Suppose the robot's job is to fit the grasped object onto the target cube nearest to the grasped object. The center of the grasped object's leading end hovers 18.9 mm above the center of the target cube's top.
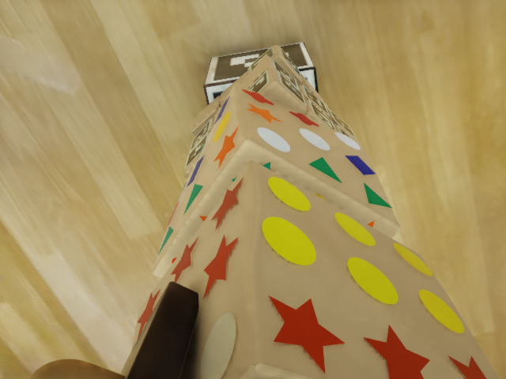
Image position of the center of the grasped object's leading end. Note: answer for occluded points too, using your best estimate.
(278, 280)
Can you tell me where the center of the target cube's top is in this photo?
(273, 254)
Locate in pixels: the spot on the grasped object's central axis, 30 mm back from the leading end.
(293, 374)
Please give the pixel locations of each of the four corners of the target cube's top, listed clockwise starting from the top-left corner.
(244, 138), (403, 230), (295, 344), (150, 276)
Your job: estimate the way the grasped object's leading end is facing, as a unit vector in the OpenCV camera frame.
[-0.07, -0.53, 0.85]
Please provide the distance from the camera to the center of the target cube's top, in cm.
15.2 cm
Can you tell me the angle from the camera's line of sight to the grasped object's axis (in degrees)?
43°
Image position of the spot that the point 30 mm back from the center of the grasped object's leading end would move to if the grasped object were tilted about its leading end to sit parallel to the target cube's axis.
(285, 370)
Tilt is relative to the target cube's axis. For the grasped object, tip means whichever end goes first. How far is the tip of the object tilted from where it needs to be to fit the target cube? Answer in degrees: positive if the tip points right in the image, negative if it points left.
-3°
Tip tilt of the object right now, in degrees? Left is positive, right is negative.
+3°
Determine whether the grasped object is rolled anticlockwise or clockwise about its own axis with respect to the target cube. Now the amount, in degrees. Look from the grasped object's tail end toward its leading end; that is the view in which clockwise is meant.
Clockwise, 1°
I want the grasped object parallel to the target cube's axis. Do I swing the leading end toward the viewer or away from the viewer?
Away
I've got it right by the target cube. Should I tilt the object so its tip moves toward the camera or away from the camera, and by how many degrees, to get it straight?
Tip away from the camera, 3°
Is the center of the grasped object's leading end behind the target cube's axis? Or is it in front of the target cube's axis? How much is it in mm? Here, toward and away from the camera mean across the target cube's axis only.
In front, 5.4 mm
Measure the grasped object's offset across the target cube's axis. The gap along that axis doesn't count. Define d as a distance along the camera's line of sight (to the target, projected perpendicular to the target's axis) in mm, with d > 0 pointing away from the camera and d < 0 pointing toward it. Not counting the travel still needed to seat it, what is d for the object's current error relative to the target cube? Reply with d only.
-5.4
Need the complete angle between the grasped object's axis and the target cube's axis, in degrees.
4°
